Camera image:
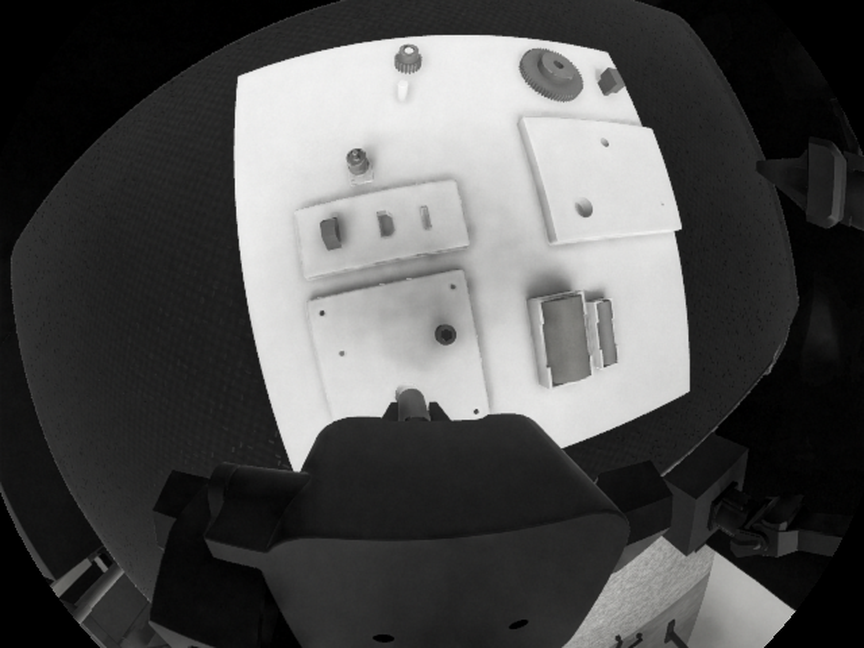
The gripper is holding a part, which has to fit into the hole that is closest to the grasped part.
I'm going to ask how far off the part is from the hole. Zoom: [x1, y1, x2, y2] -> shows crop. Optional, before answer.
[370, 320, 510, 460]
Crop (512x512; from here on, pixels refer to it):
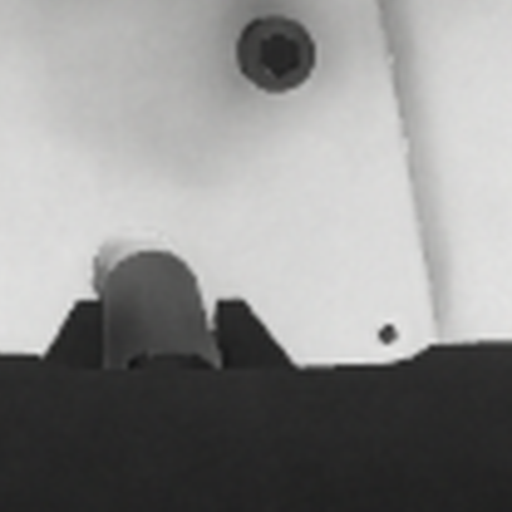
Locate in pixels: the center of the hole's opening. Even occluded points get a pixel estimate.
x=137, y=274
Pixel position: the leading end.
x=151, y=295
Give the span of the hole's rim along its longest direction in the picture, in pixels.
91 px
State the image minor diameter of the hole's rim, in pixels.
87 px
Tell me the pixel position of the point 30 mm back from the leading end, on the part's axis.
x=160, y=356
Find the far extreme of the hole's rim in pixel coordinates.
x=142, y=317
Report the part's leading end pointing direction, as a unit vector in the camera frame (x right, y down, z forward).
[-0.10, -0.06, 0.99]
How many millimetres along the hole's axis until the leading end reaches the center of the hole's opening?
Can't tell exactly from this far: about 6 to 29 mm. A closer look would settle it.
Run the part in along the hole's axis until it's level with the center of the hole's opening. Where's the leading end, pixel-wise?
x=146, y=257
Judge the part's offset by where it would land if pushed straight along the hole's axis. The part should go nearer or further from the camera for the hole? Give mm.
Further, 3.1 mm.
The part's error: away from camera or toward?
Toward the camera.
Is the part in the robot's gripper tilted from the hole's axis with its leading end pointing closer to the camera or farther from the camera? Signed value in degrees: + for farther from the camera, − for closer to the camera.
-0.3
